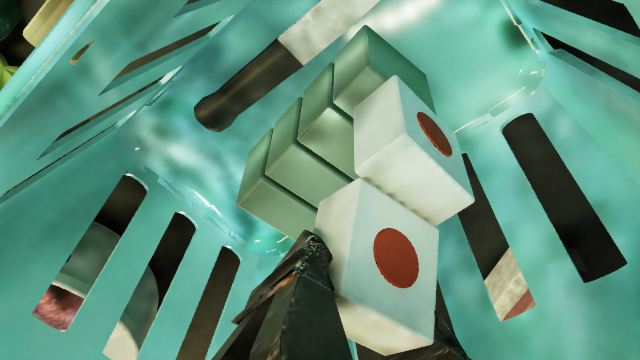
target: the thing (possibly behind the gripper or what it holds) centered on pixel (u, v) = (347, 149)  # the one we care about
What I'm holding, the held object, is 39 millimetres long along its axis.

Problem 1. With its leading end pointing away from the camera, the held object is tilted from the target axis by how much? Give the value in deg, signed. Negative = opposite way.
-14
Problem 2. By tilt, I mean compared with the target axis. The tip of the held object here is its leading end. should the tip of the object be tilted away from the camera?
yes
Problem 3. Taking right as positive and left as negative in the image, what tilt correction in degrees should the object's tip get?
-9°
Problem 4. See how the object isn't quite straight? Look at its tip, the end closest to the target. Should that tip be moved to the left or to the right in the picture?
Left
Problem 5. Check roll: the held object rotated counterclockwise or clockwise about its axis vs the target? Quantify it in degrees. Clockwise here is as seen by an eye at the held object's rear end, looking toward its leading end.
0°
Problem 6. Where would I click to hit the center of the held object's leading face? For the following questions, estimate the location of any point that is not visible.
(379, 214)
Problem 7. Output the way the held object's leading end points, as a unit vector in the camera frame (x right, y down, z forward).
[0.18, -0.78, 0.60]
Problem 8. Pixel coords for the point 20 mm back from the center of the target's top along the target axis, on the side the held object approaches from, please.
(348, 181)
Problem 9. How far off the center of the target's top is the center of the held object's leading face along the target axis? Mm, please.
39 mm
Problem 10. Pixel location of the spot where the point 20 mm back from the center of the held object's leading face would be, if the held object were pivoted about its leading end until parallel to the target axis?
(383, 259)
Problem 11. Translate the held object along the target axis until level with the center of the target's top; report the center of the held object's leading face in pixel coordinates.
(374, 148)
